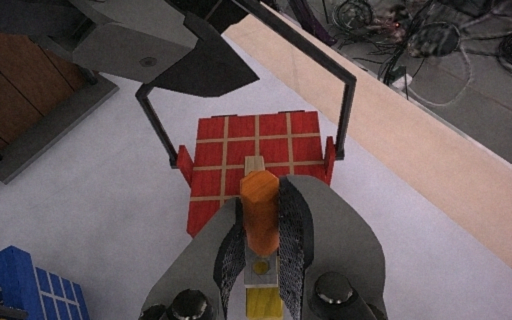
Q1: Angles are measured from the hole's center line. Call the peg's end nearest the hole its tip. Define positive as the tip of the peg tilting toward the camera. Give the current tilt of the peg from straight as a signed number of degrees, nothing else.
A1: 5
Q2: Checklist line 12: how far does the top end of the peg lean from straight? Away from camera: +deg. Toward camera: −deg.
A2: 5°
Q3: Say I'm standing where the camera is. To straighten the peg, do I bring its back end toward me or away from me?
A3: Toward
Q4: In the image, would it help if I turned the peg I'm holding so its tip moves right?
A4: Yes
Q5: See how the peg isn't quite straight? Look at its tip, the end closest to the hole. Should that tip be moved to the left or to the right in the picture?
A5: Right
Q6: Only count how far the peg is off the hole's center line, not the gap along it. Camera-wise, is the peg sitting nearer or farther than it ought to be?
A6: farther
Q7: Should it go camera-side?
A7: Yes.
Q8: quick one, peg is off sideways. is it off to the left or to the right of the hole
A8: to the right
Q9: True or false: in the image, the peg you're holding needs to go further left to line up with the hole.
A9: True
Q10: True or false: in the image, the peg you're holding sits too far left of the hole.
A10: False
